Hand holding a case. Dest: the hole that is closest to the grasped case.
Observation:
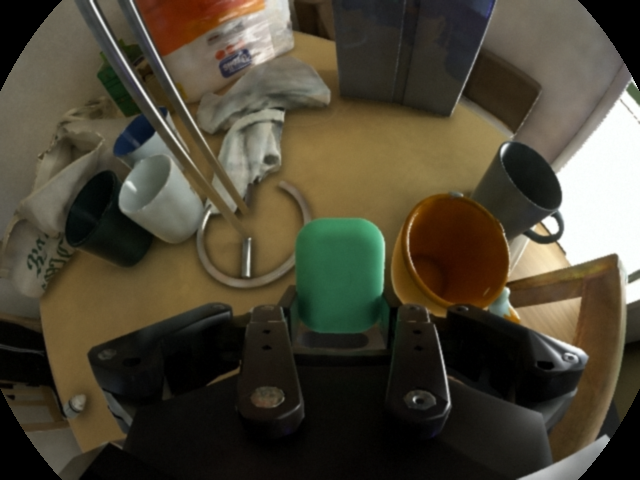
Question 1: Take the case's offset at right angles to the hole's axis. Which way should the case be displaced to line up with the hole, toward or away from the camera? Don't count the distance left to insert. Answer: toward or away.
away
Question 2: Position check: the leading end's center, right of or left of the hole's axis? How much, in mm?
3.4 mm right
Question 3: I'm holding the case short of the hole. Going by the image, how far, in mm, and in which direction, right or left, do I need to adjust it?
3.4 mm, left
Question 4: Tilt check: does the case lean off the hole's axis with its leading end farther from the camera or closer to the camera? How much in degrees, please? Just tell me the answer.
2.5° farther
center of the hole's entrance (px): [332, 339]
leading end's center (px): [338, 330]
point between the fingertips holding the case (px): [339, 301]
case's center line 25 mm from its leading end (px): [339, 287]
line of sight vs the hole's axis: 62.8°
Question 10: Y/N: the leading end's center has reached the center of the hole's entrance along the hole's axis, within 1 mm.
no
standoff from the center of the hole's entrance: 18.8 mm
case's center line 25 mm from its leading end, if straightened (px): [339, 286]
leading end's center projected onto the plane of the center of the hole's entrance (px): [337, 359]
